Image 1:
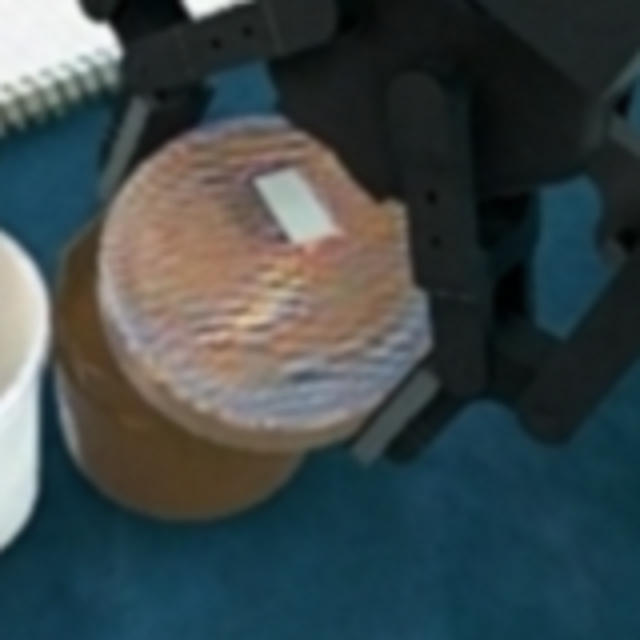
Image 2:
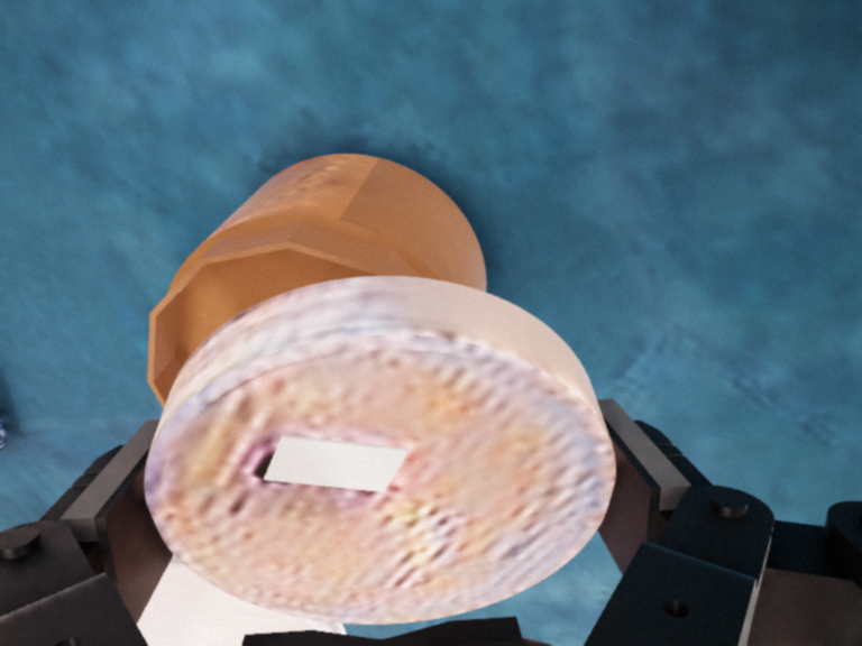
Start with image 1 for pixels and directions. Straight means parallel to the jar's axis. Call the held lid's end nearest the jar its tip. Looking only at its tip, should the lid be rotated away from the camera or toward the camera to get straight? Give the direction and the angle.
Toward the camera, 12°

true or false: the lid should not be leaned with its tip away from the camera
true

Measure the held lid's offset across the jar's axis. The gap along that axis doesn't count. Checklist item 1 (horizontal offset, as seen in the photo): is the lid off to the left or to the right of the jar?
Right

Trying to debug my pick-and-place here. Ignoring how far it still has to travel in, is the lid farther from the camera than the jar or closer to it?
Closer

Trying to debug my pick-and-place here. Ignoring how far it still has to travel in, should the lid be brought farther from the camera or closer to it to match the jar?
Farther

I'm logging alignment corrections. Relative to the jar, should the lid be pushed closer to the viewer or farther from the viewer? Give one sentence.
It should be pushed farther from the viewer.

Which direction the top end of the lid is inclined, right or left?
It is inclined to the right.

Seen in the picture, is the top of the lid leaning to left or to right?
right
